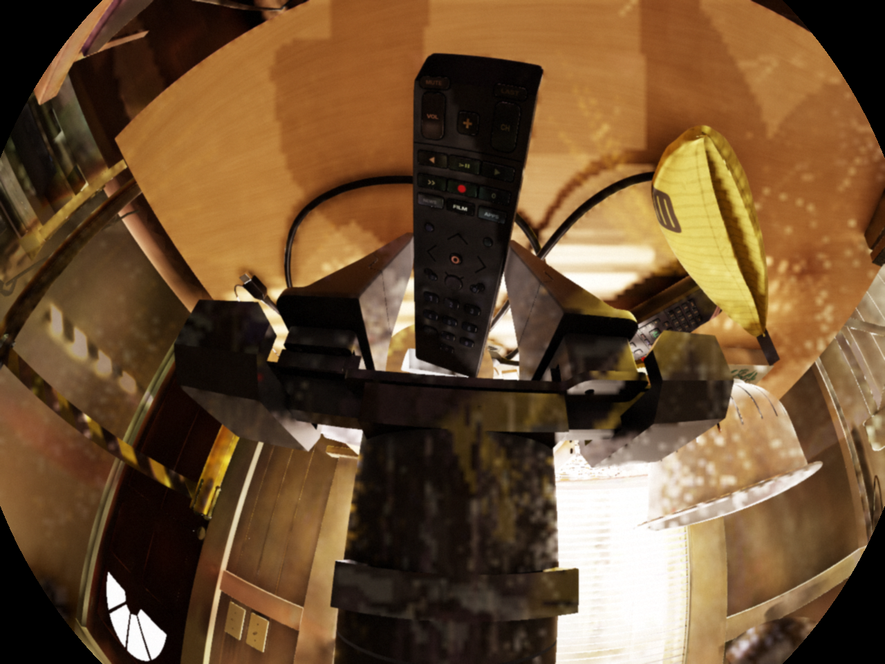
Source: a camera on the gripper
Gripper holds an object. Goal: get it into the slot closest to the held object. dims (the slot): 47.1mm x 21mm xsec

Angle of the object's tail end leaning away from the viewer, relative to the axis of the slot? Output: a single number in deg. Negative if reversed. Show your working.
If it were straight, the object would be seen about 35° from end-on
It's seen about 35° from end-on
Its tail end leans 35 - 35 = 0°
So: 0
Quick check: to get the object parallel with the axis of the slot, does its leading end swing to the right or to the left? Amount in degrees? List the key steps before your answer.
Leading end at (449, 360)
50 mm back along its center line: (455, 309)
If it were straight, that would be at (456, 310)
The difference has a component of 1.9 px to the left
At about 1.76 px/mm, that's 1.9 / 1.76 = 1.1 mm
Its tail end leans asin(1.1 / 50) = 1° that way, so its leading end points to the right
So: left, 1 deg
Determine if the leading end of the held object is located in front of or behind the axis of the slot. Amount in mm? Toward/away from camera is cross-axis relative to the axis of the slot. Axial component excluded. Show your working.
Leading end at (449, 360), slot at (436, 364)
Gap along the axis ≈ 8.8 mm
Pushed straight in, it lands at (448, 367)
Its miss has a component of 0.7 px toward the viewer
Scale that way ≈ 1.17 px/mm
Offset = 0.7 / 1.17 = 0.6 mm
So: in front, 0.6 mm
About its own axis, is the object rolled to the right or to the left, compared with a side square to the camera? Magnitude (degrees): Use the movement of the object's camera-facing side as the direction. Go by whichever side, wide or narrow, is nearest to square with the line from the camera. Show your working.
Across its leading end, its midline runs from (420, 350) to (479, 370)
Square to the camera, that would run from (417, 356) to (480, 363)
So it's rolled about 15° to the left
So: left, 15 deg
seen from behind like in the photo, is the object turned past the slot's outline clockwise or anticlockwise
clockwise
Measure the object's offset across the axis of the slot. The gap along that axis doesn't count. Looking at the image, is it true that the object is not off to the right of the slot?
No
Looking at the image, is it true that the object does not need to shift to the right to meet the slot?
Yes
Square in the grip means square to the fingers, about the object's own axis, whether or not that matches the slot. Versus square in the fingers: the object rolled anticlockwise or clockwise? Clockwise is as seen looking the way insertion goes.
clockwise
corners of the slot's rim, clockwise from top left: (407, 347), (470, 358), (467, 382), (400, 371)
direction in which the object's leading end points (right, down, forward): [-0.05, 0.64, 0.77]
